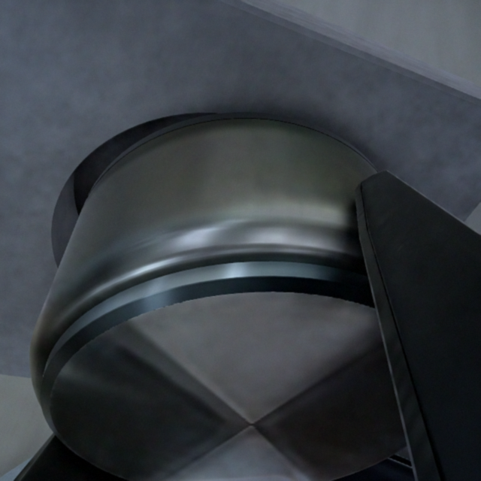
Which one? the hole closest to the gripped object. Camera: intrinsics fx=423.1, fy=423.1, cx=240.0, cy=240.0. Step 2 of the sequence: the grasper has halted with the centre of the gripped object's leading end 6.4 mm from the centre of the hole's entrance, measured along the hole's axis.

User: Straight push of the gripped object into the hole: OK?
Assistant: No. Tilt the gripped object's back end 2 deg to the right and 3 deg toward the viewer, pivoting on its leading end. Move the gripped object 0.0074 m to the left and 0.0032 m away from the viewer. Then push it straight in.

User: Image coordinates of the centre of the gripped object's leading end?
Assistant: (239, 260)

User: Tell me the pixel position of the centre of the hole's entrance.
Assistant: (207, 256)

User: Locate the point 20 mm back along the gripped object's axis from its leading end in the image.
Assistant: (244, 331)

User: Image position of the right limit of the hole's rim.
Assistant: (352, 242)

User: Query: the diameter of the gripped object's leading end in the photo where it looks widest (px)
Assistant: 320 px

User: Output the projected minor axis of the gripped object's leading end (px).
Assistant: 240 px

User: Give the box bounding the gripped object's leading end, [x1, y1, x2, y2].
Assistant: [78, 112, 396, 351]

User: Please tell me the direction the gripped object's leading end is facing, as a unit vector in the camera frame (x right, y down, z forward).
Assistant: [-0.05, -0.65, 0.76]

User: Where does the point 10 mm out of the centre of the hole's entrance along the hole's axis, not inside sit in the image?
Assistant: (209, 284)

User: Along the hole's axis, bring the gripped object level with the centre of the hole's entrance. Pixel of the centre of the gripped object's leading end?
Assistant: (237, 243)

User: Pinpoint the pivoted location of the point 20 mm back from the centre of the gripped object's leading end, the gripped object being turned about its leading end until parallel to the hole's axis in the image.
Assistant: (249, 328)

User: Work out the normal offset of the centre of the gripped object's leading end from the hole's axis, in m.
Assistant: 0.0081 m
